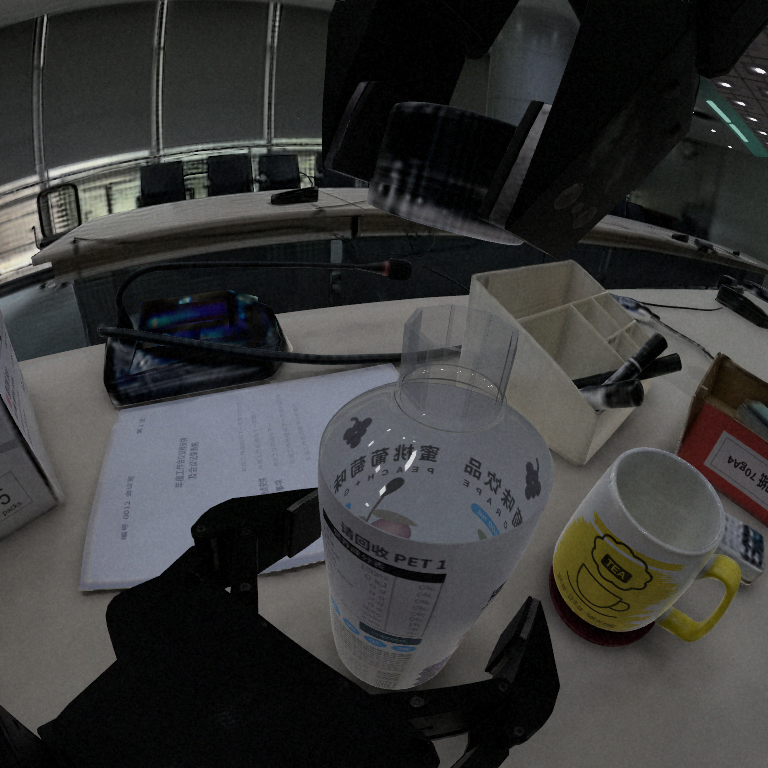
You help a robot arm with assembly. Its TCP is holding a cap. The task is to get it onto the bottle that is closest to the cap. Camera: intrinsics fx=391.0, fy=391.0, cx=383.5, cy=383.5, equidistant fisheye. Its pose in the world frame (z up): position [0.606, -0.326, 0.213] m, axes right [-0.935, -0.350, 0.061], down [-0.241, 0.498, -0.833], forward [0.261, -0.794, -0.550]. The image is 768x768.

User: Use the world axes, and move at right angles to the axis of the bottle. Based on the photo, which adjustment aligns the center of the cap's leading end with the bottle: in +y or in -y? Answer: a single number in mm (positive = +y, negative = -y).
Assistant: -3
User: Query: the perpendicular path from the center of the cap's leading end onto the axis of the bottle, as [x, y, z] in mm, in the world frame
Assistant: [-6.5, -2.5, 0.0]
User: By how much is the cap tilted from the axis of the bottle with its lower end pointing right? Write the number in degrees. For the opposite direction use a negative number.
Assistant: -8.3
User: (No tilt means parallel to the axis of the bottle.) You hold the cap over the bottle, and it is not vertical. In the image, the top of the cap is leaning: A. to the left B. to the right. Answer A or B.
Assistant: B
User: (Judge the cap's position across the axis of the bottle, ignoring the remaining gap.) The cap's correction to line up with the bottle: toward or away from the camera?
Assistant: Away
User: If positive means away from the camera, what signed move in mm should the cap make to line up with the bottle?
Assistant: +2 mm
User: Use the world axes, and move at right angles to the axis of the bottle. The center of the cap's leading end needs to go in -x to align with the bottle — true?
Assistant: yes
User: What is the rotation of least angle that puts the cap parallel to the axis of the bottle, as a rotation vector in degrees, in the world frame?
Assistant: [-3, 8, 0]
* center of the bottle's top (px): [463, 326]
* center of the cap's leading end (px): [445, 218]
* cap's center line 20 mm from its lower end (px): [471, 122]
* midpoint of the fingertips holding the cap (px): [441, 207]
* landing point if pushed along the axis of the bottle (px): [433, 324]
